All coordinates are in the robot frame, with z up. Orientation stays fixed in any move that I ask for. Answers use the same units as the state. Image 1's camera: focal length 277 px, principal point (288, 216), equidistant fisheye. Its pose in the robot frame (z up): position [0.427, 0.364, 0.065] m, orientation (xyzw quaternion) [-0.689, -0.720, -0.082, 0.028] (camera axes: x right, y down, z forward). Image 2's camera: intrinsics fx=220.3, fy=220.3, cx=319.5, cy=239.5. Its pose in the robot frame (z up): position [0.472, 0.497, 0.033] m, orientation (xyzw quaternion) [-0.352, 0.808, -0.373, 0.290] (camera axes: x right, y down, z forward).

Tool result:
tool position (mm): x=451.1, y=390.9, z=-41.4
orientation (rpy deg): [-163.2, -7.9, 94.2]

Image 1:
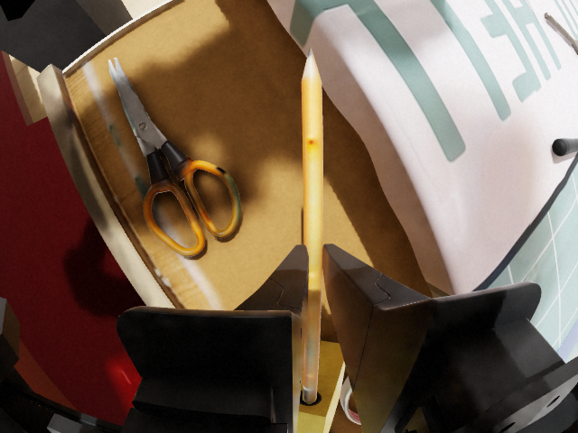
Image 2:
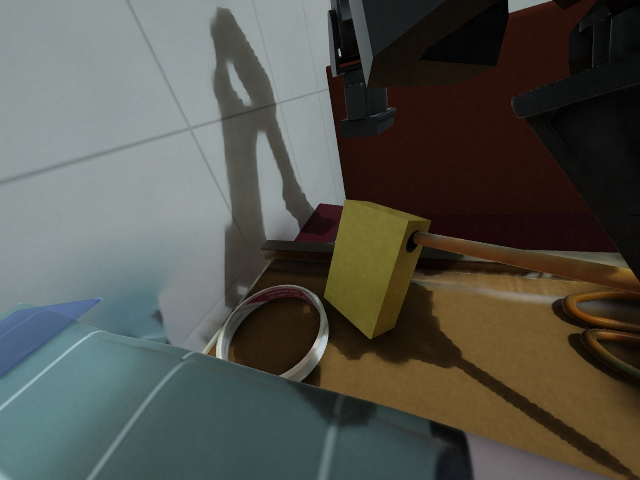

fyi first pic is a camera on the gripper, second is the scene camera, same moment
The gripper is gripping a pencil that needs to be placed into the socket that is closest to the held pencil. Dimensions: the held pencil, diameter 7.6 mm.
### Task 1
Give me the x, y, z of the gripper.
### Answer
x=451.1, y=390.9, z=-41.4
